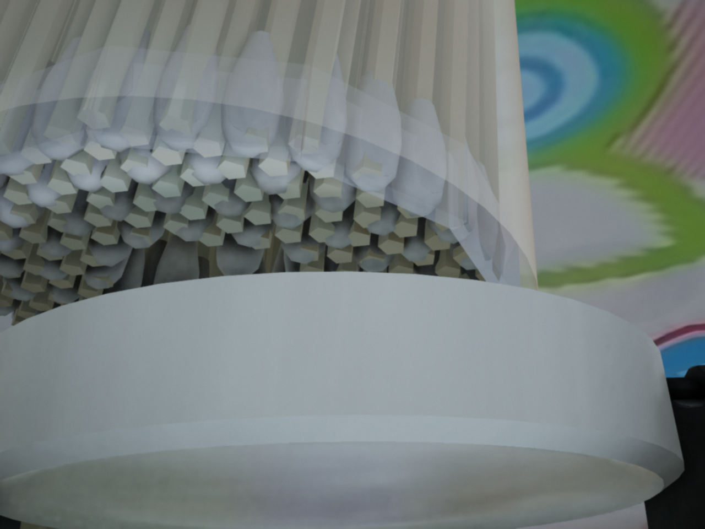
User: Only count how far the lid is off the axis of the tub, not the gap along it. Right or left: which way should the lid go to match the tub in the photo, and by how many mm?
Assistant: Left, 9.5 mm
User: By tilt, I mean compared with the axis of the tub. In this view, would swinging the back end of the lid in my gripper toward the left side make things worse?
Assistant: No
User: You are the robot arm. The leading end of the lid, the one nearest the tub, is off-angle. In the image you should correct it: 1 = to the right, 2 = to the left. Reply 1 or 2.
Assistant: 1
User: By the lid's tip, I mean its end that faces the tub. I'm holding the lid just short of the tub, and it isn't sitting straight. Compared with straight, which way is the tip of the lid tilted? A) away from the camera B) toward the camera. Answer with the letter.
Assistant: B
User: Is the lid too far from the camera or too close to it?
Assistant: Too far from the camera, by 1.4 mm.
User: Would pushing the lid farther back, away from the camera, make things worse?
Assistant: Yes
